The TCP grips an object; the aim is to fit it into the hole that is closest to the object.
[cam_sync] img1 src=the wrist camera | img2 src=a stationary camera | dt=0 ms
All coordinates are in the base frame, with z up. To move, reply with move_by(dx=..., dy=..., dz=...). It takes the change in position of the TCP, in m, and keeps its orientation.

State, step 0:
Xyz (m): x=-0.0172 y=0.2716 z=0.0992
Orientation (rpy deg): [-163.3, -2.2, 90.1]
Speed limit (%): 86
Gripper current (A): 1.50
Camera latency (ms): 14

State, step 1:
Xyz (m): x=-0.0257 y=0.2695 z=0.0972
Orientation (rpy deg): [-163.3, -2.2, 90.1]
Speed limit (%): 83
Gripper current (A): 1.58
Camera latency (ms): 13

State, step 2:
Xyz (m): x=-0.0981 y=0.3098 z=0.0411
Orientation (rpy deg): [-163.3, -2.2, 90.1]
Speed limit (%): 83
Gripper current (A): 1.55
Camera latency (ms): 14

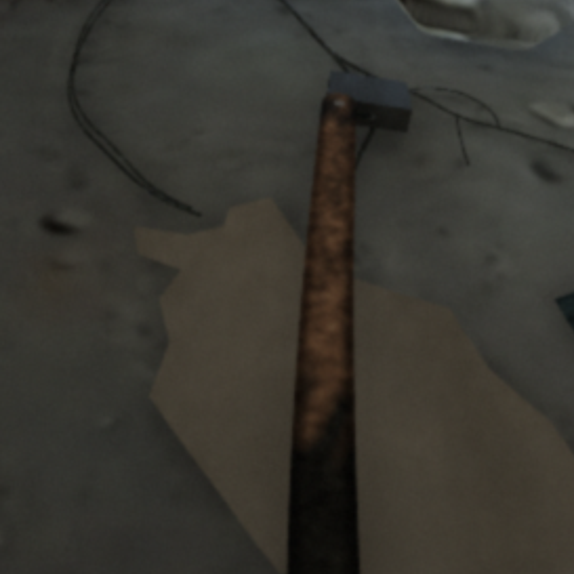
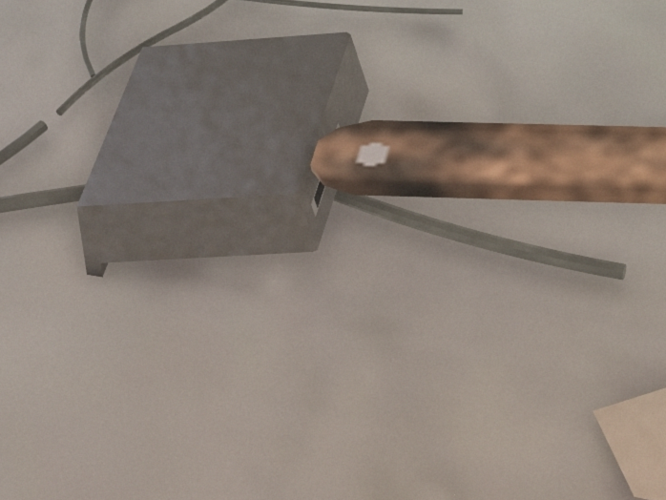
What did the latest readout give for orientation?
[-163.3, -2.2, 90.1]
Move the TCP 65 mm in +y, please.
move_by(dx=0.0000, dy=0.0650, dz=0.0000)
